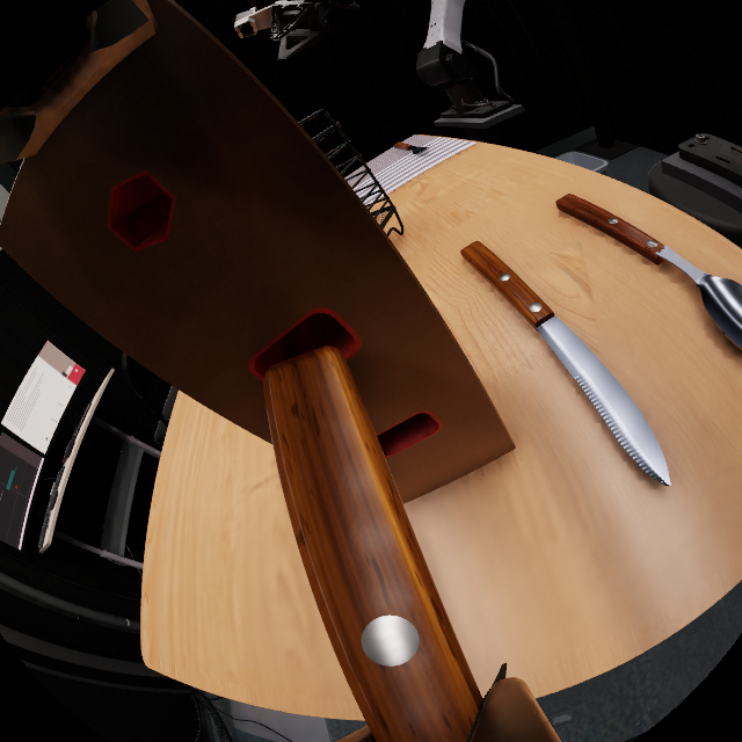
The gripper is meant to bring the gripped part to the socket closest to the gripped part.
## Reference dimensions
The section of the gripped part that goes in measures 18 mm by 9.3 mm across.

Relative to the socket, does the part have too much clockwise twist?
Yes.
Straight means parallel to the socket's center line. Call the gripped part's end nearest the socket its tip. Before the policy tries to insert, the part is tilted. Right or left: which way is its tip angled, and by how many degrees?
Left, 9 degrees
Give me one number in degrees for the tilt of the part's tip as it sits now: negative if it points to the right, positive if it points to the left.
+9°
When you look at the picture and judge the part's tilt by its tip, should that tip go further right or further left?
The tip should go further right.
